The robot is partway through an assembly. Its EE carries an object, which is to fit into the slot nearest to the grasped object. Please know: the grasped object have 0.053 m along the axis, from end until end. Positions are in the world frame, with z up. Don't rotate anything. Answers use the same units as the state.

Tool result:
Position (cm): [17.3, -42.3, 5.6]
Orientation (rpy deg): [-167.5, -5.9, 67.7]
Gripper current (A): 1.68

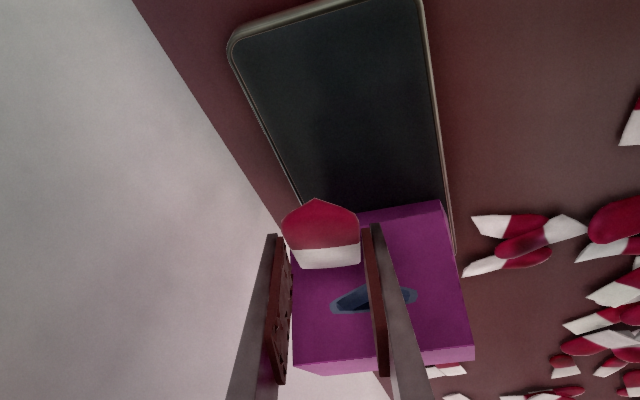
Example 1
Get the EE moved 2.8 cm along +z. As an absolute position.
[17.3, -42.3, 8.4]
